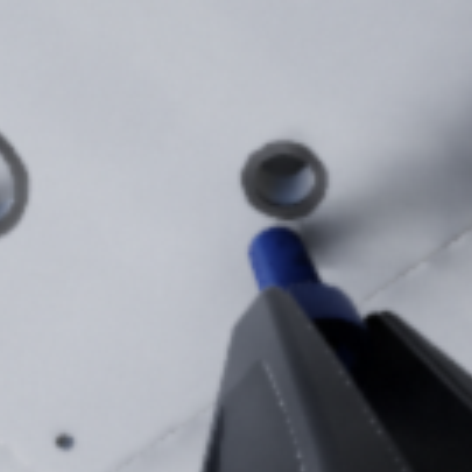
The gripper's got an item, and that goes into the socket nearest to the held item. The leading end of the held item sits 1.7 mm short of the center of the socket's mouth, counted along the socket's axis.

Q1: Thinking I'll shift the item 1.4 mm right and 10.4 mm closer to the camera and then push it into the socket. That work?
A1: No. Tilt the item's back end 12° left and 4° farther from the camera, pivoting on its leading end. Then make that move, and slide it straight in.
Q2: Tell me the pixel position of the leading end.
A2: [274, 249]
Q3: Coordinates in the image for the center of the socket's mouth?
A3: [283, 181]
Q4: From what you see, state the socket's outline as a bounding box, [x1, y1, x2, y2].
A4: [253, 154, 314, 207]
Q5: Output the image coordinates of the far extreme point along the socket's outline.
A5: [284, 208]
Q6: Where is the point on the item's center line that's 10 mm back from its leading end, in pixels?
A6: [289, 284]
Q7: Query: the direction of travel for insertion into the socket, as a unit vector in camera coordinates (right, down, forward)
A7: [0.08, -0.35, 0.93]
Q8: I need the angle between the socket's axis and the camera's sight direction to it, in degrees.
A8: 28°
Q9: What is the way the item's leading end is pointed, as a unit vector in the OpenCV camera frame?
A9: [-0.12, -0.27, 0.96]
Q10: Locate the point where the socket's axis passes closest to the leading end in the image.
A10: [284, 187]
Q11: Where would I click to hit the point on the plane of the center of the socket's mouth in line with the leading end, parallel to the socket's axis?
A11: [274, 242]
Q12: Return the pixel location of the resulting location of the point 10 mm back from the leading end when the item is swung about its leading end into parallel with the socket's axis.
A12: [274, 289]
